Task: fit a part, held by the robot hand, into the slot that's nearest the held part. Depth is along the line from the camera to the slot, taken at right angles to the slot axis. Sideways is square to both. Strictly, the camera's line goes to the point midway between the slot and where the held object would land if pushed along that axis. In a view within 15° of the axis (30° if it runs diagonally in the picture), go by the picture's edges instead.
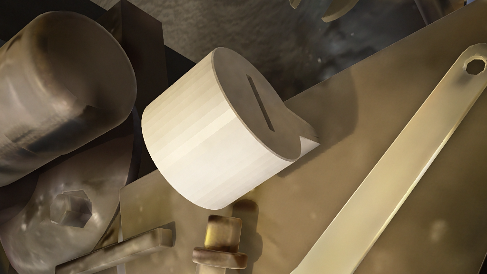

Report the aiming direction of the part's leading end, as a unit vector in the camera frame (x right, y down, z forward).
[-0.53, 0.84, 0.10]
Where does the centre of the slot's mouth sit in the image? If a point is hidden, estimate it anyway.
[259, 102]
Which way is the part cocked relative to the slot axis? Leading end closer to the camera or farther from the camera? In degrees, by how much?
closer, 19°
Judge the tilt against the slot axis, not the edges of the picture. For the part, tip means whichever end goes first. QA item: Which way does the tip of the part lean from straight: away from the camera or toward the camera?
The tip leans 19° toward the camera.
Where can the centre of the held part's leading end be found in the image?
[307, 13]
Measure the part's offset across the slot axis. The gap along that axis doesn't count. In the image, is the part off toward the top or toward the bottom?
Top
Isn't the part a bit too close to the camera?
Yes
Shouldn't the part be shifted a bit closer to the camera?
No
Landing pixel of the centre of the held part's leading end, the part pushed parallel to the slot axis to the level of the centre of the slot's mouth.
[227, 77]
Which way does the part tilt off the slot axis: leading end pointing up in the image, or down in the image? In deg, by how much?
down, 20°
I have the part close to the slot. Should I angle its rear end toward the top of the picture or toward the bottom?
Bottom
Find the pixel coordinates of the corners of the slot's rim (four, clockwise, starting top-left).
[245, 73], [251, 76], [275, 132], [269, 129]
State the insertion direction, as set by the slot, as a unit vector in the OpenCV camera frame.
[-0.75, 0.54, 0.39]
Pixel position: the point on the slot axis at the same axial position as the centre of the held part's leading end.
[336, 44]
